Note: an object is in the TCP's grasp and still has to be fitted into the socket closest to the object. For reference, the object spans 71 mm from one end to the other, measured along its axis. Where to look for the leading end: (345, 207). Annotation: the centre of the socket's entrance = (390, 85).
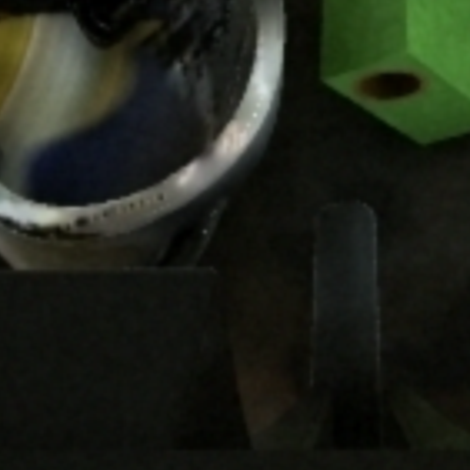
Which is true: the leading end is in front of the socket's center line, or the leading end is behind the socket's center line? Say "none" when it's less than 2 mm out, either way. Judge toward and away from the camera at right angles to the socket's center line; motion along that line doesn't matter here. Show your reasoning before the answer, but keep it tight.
Leading end at (345, 207), socket at (390, 85)
Gap along the axis ≈ 28.1 mm
Pushed straight in, it lands at (346, 74)
Its miss has a component of 11.8 px toward the viewer
Scale that way ≈ 2.16 px/mm
Offset = 11.8 / 2.16 = 5.5 mm
=> In front
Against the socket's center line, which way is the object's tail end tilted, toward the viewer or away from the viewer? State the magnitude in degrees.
2 degrees away
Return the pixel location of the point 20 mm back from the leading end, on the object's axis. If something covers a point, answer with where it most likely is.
(345, 325)
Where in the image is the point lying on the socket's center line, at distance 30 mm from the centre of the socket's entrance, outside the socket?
(394, 228)
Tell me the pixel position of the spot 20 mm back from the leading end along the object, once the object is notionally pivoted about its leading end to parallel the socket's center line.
(344, 324)
